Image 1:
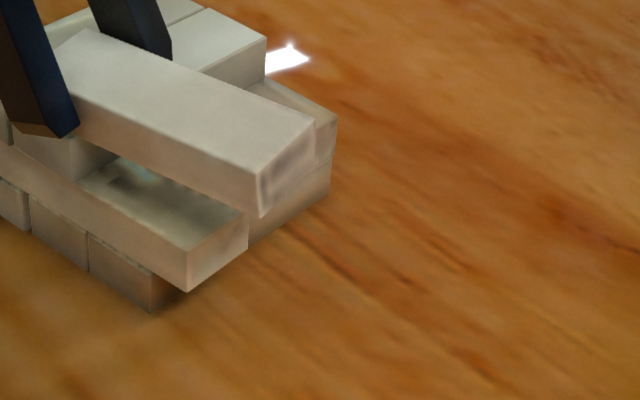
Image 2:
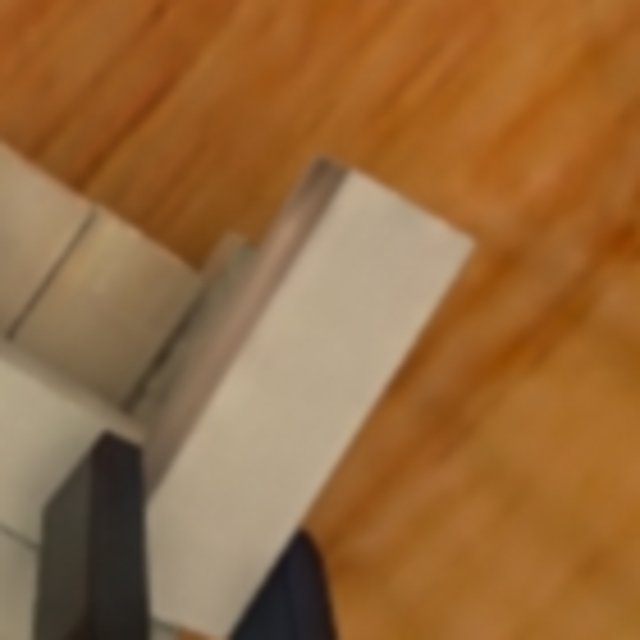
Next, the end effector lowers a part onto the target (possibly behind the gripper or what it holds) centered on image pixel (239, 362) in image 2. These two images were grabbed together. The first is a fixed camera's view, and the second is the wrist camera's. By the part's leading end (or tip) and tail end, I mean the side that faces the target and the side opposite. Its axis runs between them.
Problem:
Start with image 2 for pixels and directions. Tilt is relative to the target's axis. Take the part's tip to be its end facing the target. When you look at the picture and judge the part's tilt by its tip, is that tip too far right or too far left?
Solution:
The tip is too far left.
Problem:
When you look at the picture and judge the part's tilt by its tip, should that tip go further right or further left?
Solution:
The tip should go further right.
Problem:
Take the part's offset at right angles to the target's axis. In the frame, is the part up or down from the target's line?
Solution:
It's up from the line in the frame.
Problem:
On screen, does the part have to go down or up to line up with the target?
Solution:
Down
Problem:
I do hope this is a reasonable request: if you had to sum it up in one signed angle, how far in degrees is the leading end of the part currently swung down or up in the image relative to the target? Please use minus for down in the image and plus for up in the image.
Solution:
+6°
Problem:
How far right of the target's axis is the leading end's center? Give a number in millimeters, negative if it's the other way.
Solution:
-1
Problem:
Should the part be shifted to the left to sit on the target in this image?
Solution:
No
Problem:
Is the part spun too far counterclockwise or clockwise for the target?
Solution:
Counterclockwise
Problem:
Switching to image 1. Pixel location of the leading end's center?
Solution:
[171, 140]
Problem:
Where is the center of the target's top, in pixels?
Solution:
[163, 195]
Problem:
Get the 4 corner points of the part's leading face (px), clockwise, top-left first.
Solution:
[32, 116], [95, 70], [319, 164], [260, 221]
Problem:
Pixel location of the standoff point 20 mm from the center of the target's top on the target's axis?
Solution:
[162, 132]
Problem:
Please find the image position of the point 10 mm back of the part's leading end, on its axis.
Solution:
[166, 108]
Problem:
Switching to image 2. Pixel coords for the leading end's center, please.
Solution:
[255, 381]
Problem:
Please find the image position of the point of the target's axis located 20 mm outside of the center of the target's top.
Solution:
[265, 397]
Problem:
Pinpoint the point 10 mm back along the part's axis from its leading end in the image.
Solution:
[274, 406]
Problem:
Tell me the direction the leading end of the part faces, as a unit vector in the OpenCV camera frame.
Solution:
[-0.18, -0.24, 0.95]
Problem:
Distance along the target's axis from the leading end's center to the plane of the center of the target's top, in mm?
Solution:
17 mm
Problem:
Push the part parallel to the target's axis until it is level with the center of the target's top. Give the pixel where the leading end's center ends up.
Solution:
[233, 352]
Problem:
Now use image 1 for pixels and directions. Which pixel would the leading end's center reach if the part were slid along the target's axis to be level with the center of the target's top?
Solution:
[171, 193]
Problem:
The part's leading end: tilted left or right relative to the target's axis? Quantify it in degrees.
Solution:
Right, 7°
